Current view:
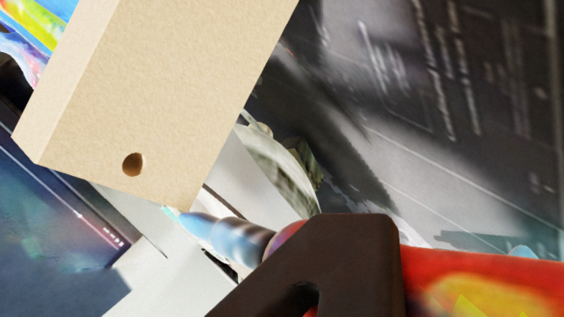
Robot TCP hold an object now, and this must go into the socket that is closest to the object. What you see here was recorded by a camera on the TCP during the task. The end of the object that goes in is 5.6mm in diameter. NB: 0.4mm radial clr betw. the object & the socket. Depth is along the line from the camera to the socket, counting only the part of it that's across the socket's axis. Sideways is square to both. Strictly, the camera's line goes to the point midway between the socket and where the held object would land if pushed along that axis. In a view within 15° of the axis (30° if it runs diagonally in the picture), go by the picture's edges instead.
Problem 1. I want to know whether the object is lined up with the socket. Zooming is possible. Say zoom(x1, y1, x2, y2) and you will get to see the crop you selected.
zoom(60, 100, 270, 310)
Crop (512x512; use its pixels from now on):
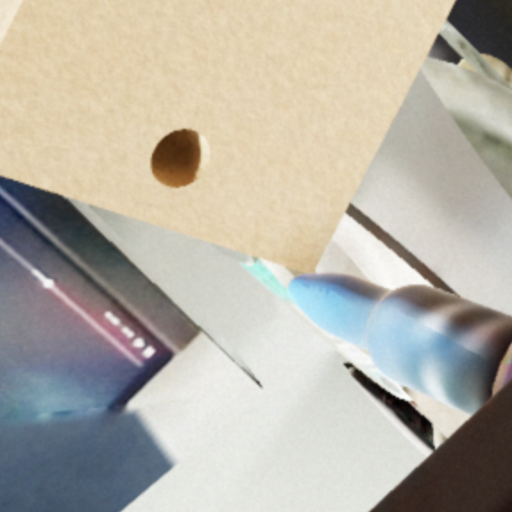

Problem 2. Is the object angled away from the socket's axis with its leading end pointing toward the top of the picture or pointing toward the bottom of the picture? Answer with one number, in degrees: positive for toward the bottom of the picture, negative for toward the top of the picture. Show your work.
Leading end at (294,285)
20 mm back along its center line: (439,344)
If it were straight, that would be at (416,391)
The difference has a component of 50.7 px toward the top of the picture
At about 12.58 px/mm, that's 50.7 / 12.58 = 4.0 mm
Its tail end leans asin(4.0 / 20) = 12° that way, so its leading end points toward the bottom of the picture
Final answer: 12

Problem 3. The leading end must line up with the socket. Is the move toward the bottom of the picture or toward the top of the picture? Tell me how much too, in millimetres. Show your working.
Leading end at (294,285), socket at (180,158)
Gap along the axis ≈ 24.9 mm
Pushed straight in, it lands at (174,181)
Its miss has a component of 21.0 px toward the bottom of the picture
Scale that way ≈ 10.01 px/mm
Offset = 21.0 / 10.01 = 2.1 mm
Final answer: up, 2.1 mm

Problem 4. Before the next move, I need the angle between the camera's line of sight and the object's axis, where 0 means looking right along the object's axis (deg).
39°
